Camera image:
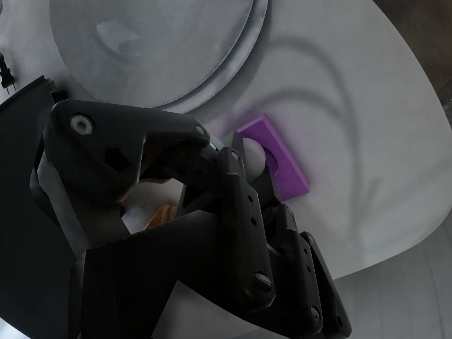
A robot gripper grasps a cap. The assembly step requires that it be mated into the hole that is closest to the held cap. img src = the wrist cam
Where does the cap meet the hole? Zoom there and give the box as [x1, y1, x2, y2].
[170, 100, 290, 220]
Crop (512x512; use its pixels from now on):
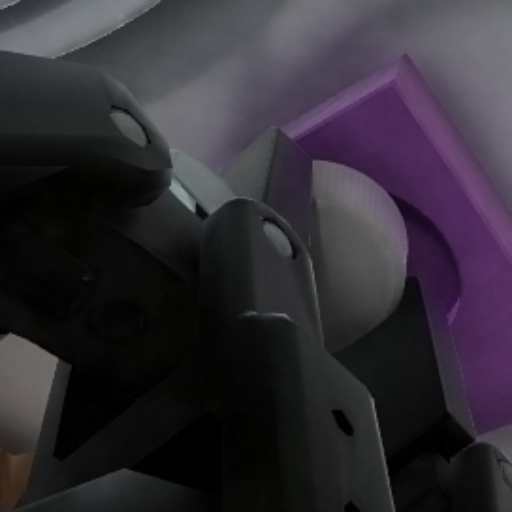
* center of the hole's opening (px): [354, 279]
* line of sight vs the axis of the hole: 35°
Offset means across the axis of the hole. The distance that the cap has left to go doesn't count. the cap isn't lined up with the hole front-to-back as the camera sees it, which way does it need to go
back, away from the camera
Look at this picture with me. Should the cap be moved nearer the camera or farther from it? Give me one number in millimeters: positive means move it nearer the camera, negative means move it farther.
-5.9 mm
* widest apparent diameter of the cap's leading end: 189 px
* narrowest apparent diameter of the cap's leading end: 162 px
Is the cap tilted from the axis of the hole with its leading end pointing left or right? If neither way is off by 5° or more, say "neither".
left
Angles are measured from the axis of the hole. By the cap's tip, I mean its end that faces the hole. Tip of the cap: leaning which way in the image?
Left
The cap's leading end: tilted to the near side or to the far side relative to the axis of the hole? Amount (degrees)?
5° to the far side
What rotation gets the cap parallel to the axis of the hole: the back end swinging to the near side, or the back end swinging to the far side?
far side
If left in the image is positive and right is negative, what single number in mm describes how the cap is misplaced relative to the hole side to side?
+8.2 mm
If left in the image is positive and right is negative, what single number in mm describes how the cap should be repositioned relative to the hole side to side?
-8.2 mm
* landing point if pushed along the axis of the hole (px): [320, 229]
